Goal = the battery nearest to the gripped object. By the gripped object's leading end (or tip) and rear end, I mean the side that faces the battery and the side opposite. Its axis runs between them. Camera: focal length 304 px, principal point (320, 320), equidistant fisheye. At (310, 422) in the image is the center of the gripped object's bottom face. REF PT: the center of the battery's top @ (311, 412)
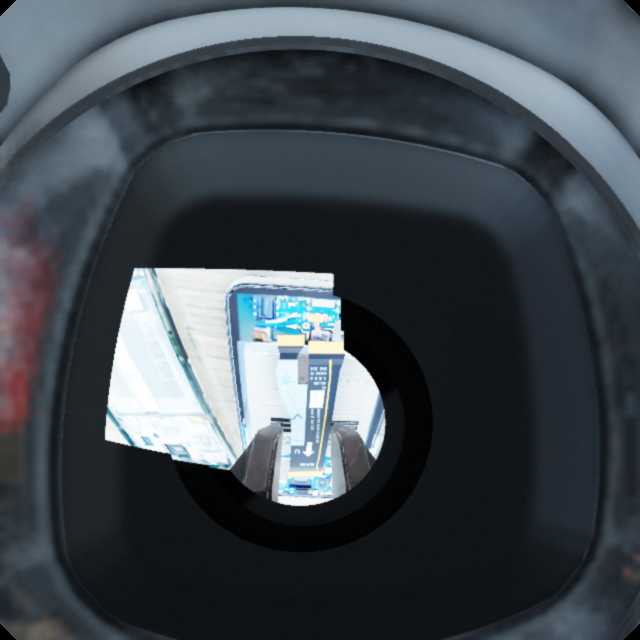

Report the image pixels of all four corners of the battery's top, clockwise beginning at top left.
(242, 349), (388, 356), (361, 454), (254, 450)
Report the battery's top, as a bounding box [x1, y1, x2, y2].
[242, 349, 388, 454]
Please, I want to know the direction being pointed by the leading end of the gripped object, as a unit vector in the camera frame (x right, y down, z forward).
[-0.04, -0.51, 0.86]
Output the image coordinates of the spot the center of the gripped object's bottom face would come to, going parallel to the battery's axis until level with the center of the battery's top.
(310, 406)
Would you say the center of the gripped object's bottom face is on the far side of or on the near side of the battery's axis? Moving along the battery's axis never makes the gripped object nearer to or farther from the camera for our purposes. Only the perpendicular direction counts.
near side
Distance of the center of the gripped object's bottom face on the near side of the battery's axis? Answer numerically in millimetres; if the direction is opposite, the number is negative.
4.4
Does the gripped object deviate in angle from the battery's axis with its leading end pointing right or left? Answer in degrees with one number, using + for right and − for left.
-1
